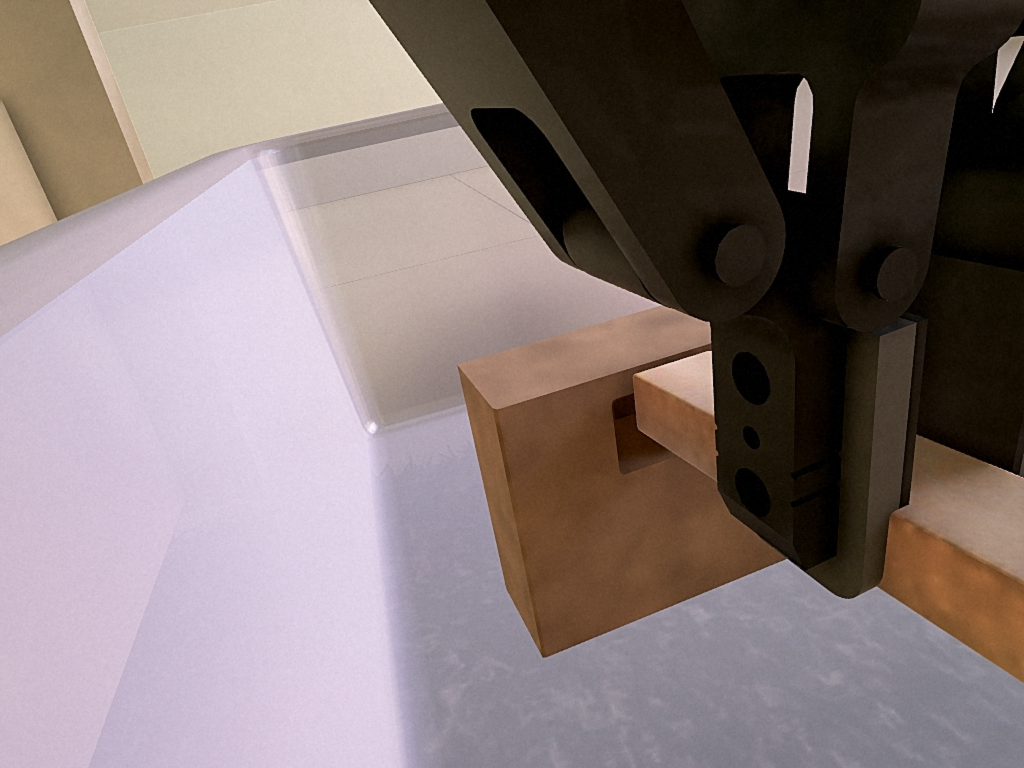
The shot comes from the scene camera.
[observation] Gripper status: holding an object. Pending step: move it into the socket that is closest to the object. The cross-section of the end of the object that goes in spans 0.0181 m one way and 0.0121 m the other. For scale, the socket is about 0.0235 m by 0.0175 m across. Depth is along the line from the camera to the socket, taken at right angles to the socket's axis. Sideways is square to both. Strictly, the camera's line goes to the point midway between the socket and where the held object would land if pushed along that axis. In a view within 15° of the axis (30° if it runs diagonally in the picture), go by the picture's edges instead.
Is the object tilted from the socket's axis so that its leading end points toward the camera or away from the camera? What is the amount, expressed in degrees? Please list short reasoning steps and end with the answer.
If it were straight, the object would be seen about 39° from end-on
It's seen about 40° from end-on
Its tail end leans 40 - 39 = 1° away from the camera, so its leading end points toward the camera
Answer: Toward, 1°

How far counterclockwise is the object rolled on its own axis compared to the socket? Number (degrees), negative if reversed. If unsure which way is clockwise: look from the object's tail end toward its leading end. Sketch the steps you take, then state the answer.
Across its leading end, its midline runs from (671, 361) to (674, 416)
Matched to the socket, that would run from (670, 361) to (675, 416)
So it's rolled about 2° clockwise
Answer: -2

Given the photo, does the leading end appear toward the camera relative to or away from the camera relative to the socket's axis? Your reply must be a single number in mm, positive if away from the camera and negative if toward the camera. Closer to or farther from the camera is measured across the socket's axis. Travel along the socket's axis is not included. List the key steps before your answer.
Leading end at (672, 389), socket at (667, 421)
Gap along the axis ≈ 2.0 mm
Pushed straight in, it lands at (667, 385)
Its miss has a component of 21.0 px toward the camera
Scale that way ≈ 3.93 px/mm
Offset = 21.0 / 3.93 = 5.3 mm
Answer: -5.3

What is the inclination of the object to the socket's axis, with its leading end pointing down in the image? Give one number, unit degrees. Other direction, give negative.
+3
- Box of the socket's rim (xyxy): [611, 367, 718, 476]
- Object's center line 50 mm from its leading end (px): (892, 506)
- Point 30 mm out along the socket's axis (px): (762, 492)
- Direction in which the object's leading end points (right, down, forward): [-0.38, -0.31, 0.87]
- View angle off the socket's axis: 40°
